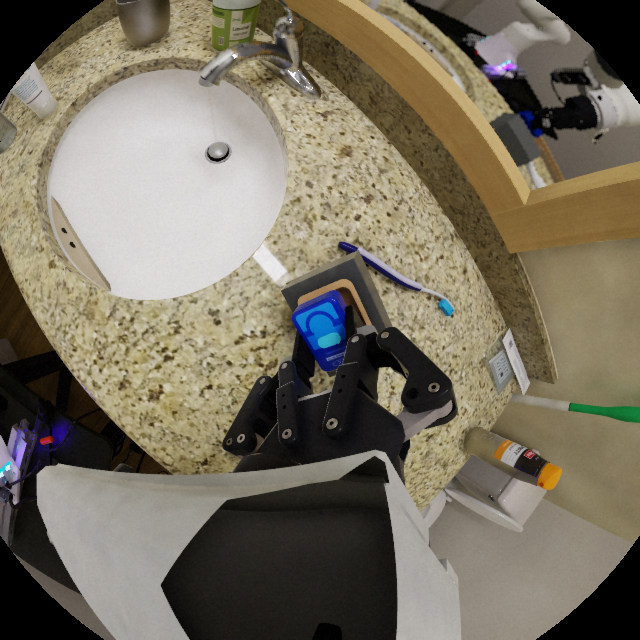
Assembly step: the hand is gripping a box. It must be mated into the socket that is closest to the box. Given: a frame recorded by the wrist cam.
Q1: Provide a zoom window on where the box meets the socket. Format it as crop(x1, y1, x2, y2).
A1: crop(280, 250, 450, 420)
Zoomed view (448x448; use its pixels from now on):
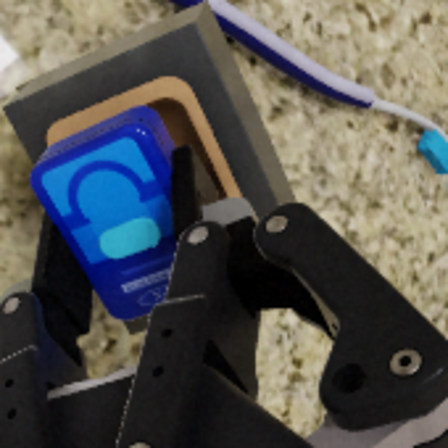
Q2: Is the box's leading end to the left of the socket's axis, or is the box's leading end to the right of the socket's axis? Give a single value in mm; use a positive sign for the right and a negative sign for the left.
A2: -5.2
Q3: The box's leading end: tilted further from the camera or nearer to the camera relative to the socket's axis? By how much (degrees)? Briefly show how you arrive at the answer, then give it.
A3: If it were straight, the box would be seen about 30° from end-on
It's seen about 28° from end-on
Its rear end leans 30 - 28 = 2° nearer to the camera, so its leading end points further from the camera
Answer: Further, 2°
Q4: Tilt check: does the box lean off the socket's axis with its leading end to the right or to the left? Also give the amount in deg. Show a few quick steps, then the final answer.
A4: Leading end at (137, 203)
10 mm back along its center line: (132, 218)
If it were straight, that would be at (130, 218)
The difference has a component of 1.6 px to the right
At about 3.47 px/mm, that's 1.6 / 3.47 = 0.5 mm
Its rear end leans asin(0.5 / 10) = 3° that way, so its leading end points to the left
Answer: Left, 3°
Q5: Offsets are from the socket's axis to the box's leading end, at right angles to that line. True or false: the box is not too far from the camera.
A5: True
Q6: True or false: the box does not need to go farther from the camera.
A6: False
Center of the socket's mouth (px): (157, 198)
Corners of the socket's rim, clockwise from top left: (57, 140), (177, 91), (254, 254), (139, 290)
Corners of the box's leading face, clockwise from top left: (38, 149), (151, 97), (233, 255), (125, 293)
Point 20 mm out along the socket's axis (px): (145, 228)
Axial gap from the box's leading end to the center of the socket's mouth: 16.6 mm
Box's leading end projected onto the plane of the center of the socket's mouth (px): (147, 179)
